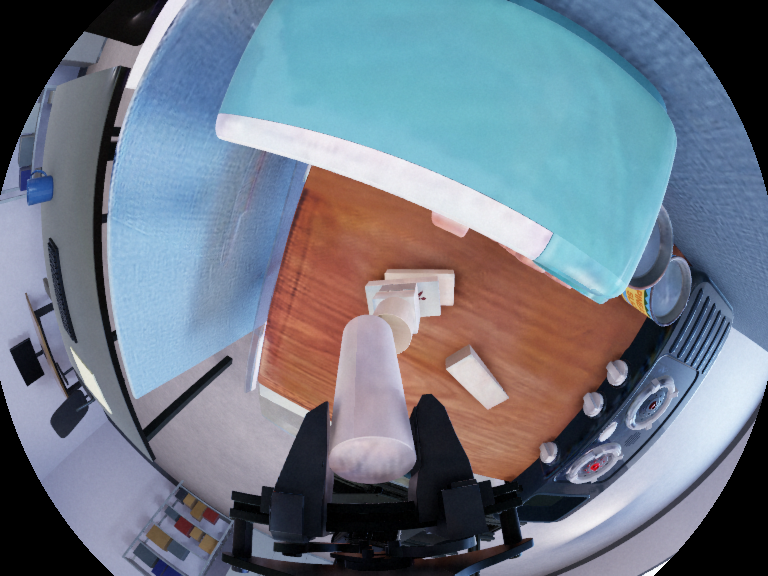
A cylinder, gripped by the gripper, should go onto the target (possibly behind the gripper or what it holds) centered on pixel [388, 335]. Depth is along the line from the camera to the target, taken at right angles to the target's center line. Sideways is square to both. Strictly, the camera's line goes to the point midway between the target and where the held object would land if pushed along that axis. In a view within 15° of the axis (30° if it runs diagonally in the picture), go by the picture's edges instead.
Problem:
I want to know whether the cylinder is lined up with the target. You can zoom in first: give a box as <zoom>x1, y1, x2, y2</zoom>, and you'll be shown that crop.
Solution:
<zoom>220, 270, 470, 520</zoom>
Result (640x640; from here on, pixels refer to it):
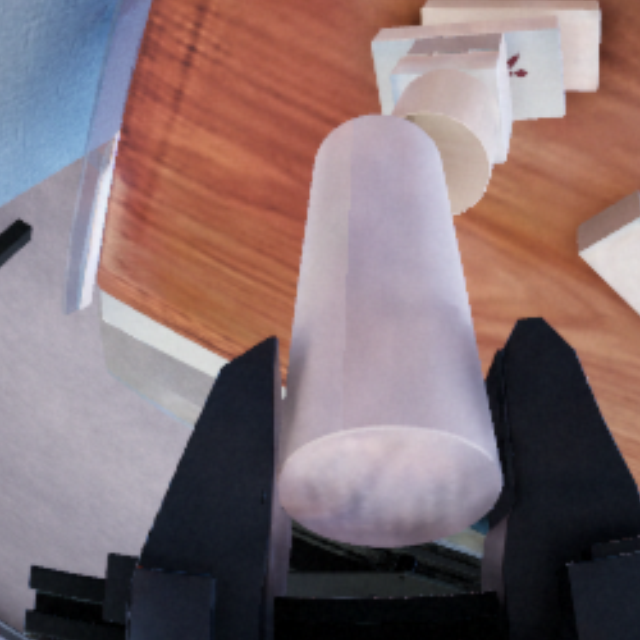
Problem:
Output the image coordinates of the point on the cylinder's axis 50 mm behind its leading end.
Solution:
[382, 311]
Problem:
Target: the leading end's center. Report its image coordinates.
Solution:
[378, 171]
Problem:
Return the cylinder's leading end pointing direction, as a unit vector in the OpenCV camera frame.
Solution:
[-0.07, -0.33, 0.94]
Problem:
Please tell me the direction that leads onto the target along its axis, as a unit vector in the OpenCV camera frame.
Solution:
[0.18, -0.32, 0.93]
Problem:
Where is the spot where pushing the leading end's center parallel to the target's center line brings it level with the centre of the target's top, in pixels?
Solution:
[386, 153]
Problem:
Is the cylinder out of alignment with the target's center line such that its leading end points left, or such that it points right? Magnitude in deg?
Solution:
Left, 14°
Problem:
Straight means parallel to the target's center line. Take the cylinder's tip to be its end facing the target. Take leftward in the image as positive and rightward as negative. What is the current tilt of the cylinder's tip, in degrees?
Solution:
14°
